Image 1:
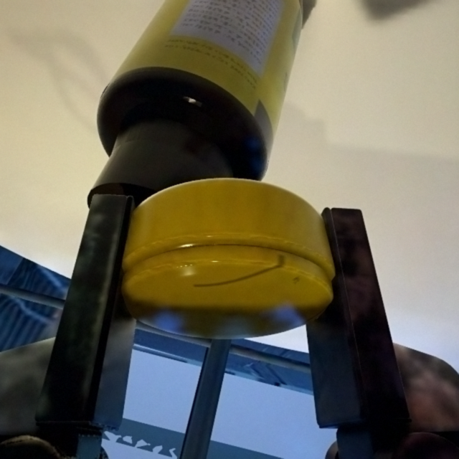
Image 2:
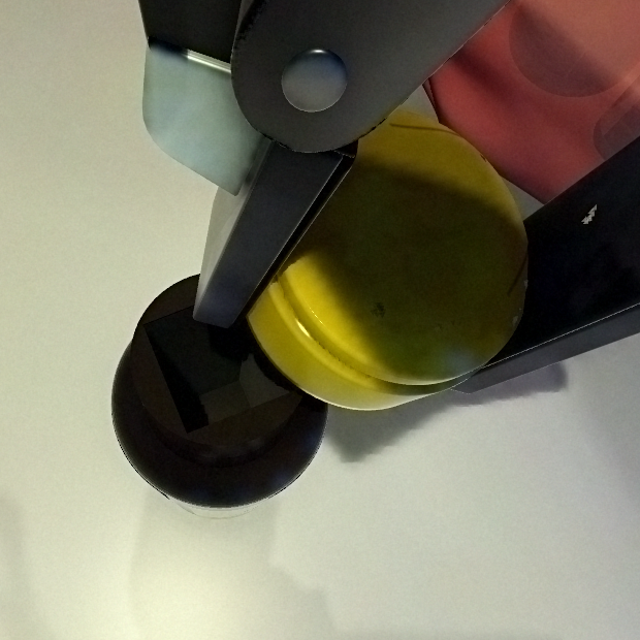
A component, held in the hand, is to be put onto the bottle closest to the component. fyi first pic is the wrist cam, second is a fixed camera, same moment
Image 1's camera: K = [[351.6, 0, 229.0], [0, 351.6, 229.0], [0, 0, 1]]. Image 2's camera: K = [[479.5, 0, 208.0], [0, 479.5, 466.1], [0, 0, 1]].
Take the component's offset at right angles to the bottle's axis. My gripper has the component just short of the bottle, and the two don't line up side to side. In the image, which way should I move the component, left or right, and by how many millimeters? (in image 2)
Left, 18 mm
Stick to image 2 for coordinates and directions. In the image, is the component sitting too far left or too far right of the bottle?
Right
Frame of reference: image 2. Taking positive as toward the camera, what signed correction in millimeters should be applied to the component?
+16 mm
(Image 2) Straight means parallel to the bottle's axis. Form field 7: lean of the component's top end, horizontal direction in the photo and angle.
Right, 13°
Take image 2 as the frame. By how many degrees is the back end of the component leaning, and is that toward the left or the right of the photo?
13°, toward the right.
